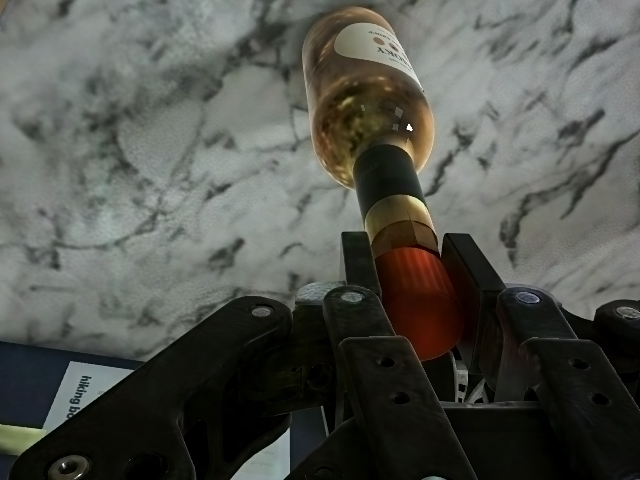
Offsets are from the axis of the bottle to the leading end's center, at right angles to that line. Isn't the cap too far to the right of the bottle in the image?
No
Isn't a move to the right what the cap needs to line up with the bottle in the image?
Yes
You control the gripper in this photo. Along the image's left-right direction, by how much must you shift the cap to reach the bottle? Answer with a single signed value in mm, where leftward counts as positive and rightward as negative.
-2.5 mm
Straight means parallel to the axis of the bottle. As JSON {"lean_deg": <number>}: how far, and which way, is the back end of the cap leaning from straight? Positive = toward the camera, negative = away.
{"lean_deg": 4}
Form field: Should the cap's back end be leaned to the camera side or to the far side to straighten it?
The back end should be leaned 4° to the far side.
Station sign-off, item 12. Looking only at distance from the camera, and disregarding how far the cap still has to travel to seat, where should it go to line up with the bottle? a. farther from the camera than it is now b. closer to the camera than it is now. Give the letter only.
a
